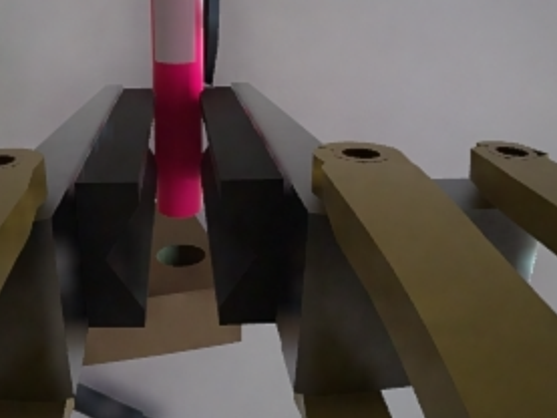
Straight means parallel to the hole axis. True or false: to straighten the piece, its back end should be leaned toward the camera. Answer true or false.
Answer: false
